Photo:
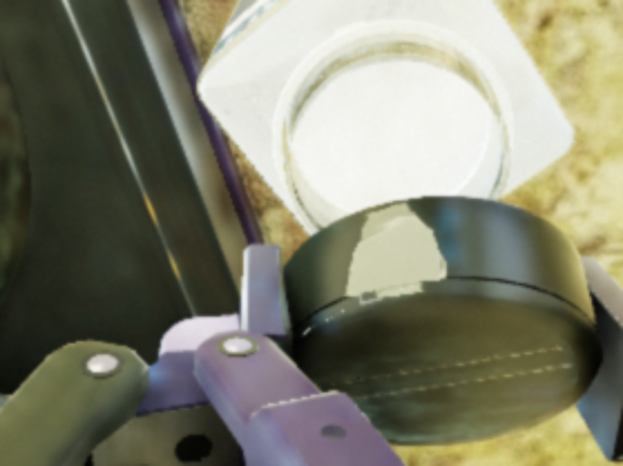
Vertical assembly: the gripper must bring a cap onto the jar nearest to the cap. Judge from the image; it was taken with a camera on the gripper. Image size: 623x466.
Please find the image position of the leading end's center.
(426, 289)
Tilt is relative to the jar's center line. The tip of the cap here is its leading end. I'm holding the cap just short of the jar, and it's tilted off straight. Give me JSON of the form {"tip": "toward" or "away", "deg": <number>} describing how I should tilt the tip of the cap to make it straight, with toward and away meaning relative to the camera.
{"tip": "away", "deg": 27}
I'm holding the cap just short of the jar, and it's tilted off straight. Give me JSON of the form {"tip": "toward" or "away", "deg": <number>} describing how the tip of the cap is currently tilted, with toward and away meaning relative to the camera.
{"tip": "toward", "deg": 27}
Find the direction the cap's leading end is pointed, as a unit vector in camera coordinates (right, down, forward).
[0.02, -0.80, 0.61]
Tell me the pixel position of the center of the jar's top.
(396, 165)
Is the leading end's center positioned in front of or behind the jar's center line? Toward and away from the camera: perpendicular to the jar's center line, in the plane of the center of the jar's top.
behind
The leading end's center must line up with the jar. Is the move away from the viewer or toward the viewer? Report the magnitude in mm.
toward, 11.4 mm
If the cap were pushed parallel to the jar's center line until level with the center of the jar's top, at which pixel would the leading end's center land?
(410, 212)
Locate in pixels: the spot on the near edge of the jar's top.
(374, 56)
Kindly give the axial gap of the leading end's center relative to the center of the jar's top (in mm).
35.5 mm
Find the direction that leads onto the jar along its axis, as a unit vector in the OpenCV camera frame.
[0.06, -0.43, 0.90]
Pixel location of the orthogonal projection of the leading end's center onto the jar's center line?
(410, 235)
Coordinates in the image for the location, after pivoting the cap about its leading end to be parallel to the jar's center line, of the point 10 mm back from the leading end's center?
(432, 316)
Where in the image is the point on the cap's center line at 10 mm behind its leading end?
(431, 336)
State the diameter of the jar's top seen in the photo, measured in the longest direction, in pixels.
229 px
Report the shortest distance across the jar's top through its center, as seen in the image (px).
210 px
